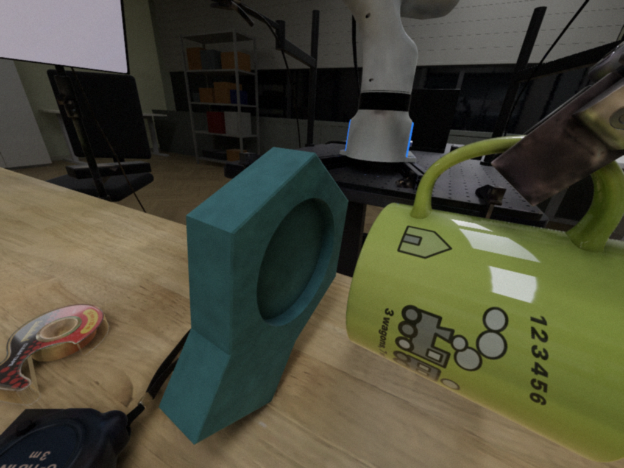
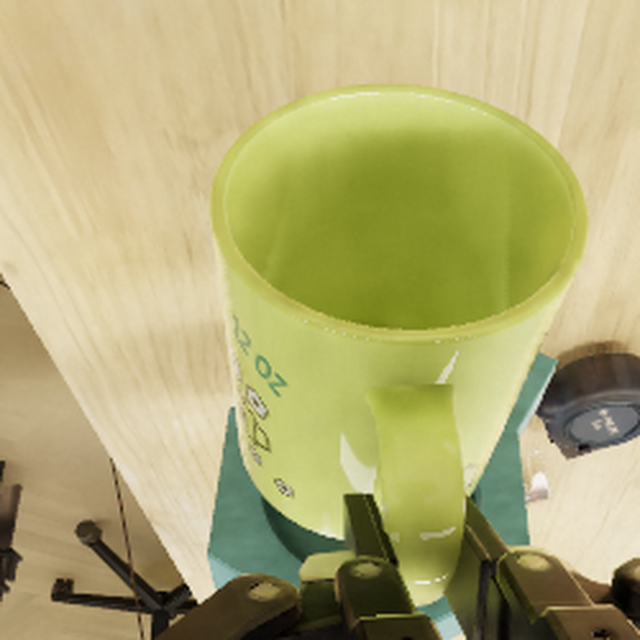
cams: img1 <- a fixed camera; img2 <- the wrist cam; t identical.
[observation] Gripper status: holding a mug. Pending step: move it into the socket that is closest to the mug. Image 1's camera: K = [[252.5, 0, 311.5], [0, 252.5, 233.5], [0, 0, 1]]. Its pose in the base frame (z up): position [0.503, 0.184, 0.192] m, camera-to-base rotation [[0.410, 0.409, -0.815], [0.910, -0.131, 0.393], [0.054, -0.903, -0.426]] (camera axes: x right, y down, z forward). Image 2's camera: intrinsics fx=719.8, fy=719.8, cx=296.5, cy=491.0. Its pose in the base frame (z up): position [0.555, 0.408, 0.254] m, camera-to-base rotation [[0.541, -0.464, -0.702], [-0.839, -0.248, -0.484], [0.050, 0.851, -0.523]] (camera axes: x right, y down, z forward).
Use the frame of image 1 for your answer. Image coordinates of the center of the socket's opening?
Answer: (303, 262)

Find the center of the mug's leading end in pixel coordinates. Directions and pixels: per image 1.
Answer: (376, 271)

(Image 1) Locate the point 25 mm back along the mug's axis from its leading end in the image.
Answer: (420, 286)

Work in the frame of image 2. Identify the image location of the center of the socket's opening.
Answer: (370, 485)

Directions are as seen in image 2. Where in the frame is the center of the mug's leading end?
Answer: (362, 431)

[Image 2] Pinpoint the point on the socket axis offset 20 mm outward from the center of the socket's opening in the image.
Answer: (374, 457)

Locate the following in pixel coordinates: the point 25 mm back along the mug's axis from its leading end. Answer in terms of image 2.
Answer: (369, 386)

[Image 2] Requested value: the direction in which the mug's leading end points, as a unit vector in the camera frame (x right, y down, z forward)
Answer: [-0.01, 0.49, 0.87]

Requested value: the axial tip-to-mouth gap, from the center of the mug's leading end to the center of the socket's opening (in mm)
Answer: 48

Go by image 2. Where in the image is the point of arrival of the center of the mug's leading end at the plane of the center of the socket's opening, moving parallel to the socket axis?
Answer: (354, 503)

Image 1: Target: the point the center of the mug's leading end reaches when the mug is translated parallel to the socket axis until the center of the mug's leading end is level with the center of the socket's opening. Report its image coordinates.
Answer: (309, 248)

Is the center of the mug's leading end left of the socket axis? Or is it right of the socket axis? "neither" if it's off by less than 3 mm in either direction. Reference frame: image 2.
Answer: left

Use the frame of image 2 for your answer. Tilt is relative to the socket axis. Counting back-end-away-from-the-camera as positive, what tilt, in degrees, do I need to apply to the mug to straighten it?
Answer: 2 degrees

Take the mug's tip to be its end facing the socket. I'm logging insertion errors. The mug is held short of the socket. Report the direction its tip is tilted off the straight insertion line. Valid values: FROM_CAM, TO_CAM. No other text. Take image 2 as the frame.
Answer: FROM_CAM

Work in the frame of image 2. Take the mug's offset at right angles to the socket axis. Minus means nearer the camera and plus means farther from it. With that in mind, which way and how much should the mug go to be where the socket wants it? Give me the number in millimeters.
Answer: +10 mm

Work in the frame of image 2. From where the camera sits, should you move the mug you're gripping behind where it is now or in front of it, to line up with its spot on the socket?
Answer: Behind

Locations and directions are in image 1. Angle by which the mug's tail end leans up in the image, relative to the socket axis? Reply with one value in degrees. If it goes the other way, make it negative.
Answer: 2

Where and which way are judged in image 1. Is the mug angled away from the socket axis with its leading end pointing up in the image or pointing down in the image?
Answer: down
